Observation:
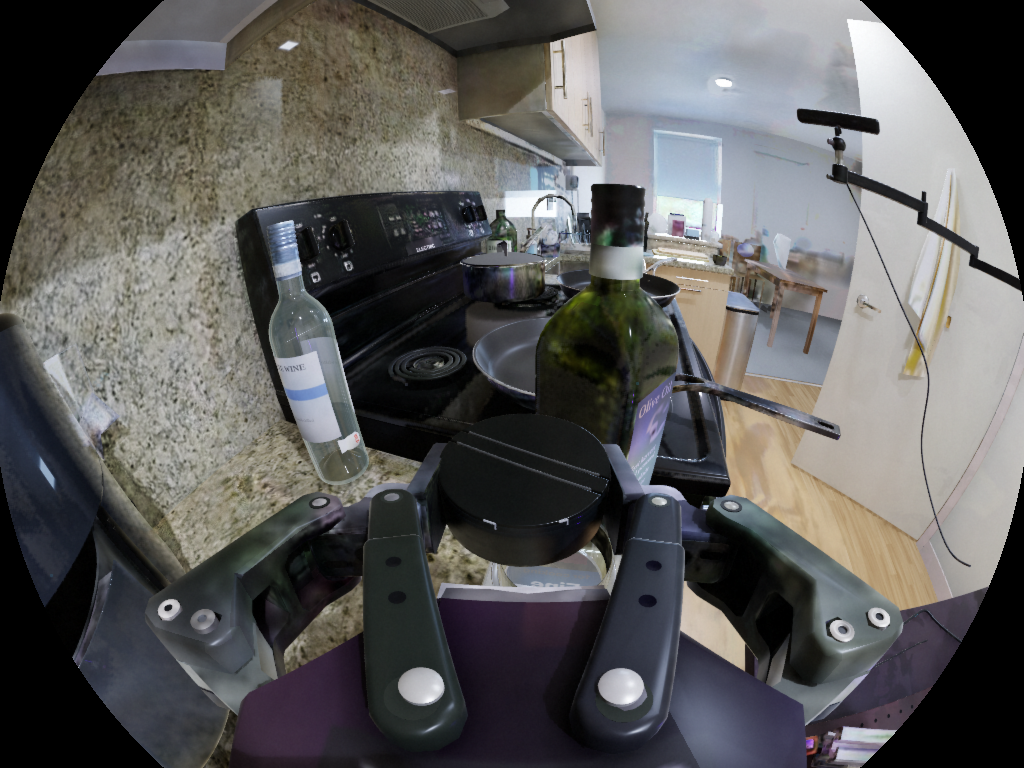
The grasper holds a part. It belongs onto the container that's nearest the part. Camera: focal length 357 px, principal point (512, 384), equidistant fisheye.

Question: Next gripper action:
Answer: Move the part 13 mm right and 4 mm away from the camera. Then push it straight on.

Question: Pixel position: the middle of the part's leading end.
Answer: (524, 502)

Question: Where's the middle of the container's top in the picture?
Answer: (556, 550)

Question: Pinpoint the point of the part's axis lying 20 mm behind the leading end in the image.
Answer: (524, 458)

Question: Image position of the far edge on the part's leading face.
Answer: (528, 453)

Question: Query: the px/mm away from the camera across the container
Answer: 1.9

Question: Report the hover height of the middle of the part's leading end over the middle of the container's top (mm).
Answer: 36 mm

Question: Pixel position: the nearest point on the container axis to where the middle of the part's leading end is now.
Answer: (561, 494)

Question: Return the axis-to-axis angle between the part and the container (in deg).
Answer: 1.5 deg
